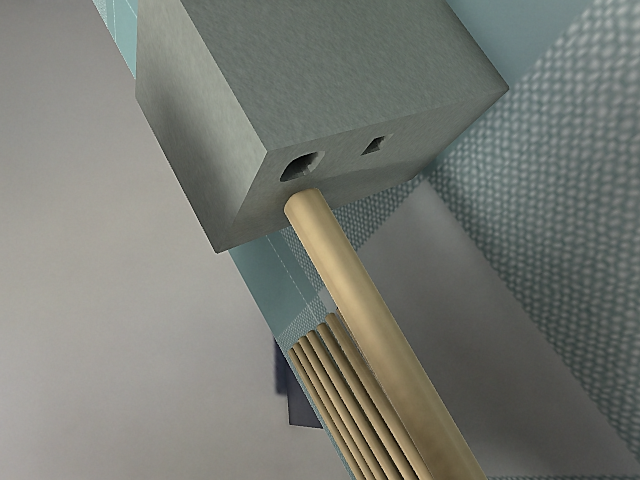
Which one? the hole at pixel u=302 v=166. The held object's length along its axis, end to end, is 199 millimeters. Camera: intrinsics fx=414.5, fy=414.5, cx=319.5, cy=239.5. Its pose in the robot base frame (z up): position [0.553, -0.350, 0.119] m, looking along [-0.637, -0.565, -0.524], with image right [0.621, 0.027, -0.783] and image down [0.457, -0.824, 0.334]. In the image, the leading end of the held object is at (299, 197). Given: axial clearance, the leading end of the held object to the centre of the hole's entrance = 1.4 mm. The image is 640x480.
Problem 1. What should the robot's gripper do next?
Move the held object 3 mm right and 8 mm toward the camera. Then push it straight in.
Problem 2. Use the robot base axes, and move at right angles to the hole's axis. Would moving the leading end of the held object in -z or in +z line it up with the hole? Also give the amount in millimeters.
2 mm +z
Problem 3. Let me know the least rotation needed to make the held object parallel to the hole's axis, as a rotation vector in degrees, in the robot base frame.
[0, 1, 0]
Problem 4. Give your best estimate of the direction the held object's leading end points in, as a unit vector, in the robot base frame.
[-0.82, 0.57, -0.01]
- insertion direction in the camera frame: [-0.49, -0.85, 0.19]
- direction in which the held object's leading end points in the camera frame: [-0.48, -0.85, 0.20]
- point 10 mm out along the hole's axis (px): (337, 225)
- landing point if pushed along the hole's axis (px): (295, 190)
